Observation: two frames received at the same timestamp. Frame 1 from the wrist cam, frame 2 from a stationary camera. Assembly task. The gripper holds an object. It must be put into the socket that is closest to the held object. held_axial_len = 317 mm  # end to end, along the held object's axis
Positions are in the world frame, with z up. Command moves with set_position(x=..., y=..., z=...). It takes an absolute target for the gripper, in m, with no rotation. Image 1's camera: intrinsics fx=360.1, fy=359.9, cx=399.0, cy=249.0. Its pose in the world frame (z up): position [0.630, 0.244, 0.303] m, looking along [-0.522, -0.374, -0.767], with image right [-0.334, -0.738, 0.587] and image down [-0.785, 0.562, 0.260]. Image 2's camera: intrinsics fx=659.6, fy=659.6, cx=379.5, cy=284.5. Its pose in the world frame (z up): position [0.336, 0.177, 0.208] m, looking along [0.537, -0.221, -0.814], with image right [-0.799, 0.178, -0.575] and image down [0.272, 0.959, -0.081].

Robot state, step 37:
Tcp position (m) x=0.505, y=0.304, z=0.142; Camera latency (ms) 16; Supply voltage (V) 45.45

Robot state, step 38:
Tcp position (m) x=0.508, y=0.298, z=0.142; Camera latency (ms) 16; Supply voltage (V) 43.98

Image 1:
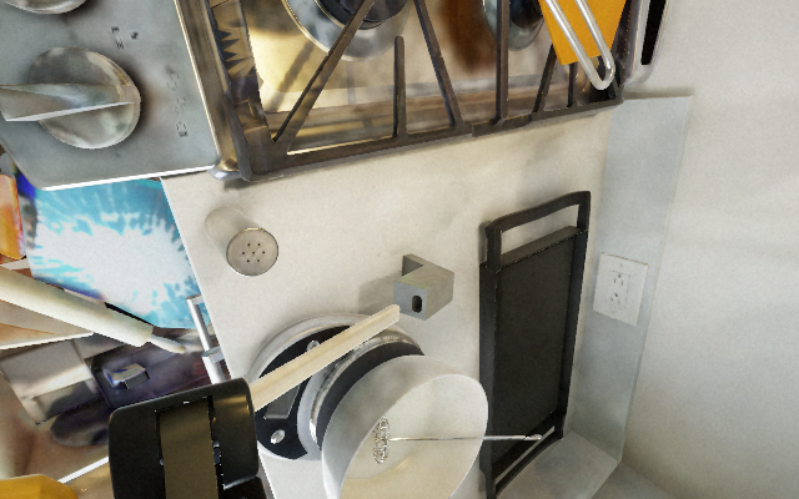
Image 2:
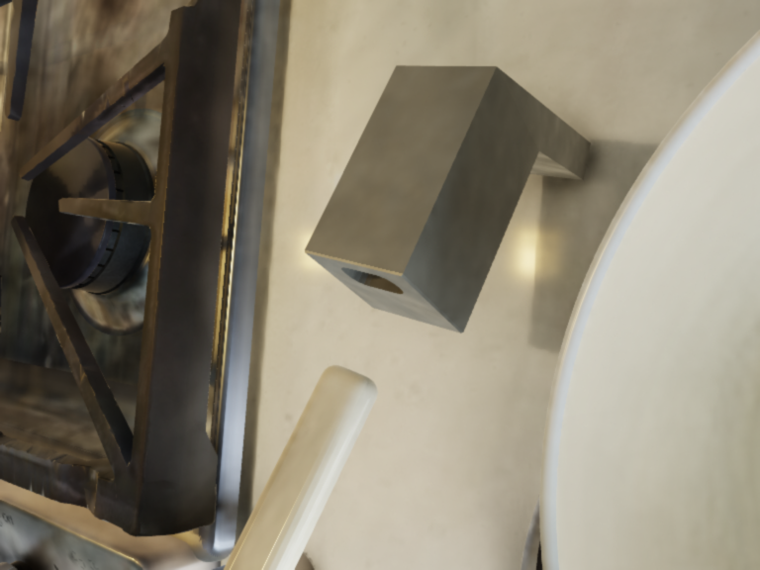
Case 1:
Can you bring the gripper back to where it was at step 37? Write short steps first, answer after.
Now at x=0.508, y=0.298, z=0.142
Move by x=-0.003, y=0.006, z=0.000
x: 0.508 - 0.003 = 0.505
y: 0.298 + 0.006 = 0.304
z: 0.142 + 0.000 = 0.142
Final answer: set_position(x=0.505, y=0.304, z=0.142)
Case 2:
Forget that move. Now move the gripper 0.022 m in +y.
set_position(x=0.508, y=0.320, z=0.142)
